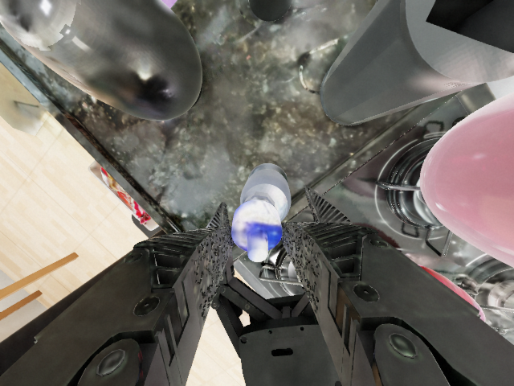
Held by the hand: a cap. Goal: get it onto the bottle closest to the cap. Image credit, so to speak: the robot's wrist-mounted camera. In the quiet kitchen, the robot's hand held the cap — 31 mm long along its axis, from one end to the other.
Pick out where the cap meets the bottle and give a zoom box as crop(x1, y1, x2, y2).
crop(220, 170, 320, 270)
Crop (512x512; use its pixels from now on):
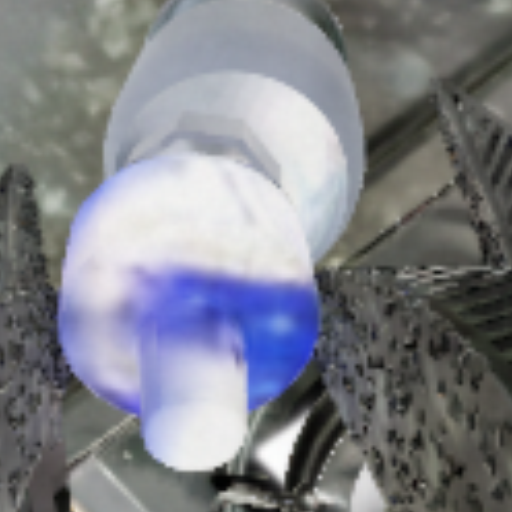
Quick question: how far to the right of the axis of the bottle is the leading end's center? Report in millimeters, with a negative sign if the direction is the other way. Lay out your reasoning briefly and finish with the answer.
Leading end at [186, 255], bottle at [199, 209]
Gap along the axis ≈ 17.4 mm
Pushed straight on, it lands at [196, 211]
Its miss has a component of 2.1 px left
Scale that way ≈ 6.93 px/mm
Offset = 2.1 / 6.93 = 0.3 mm
So: -0.3
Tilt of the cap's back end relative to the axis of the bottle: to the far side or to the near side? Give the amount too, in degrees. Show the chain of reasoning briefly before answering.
If it were straight, the cap would be seen about 22° from end-on
It's seen about 34° from end-on
Its back end leans 34 - 22 = 12° to the far side, so its leading end points to the near side
So: 12 degrees to the far side
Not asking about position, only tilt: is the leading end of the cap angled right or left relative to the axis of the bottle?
Left
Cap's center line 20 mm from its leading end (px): [191, 360]
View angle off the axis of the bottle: 19 degrees
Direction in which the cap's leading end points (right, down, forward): [-0.03, -0.43, 0.90]
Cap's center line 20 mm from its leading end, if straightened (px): [170, 324]
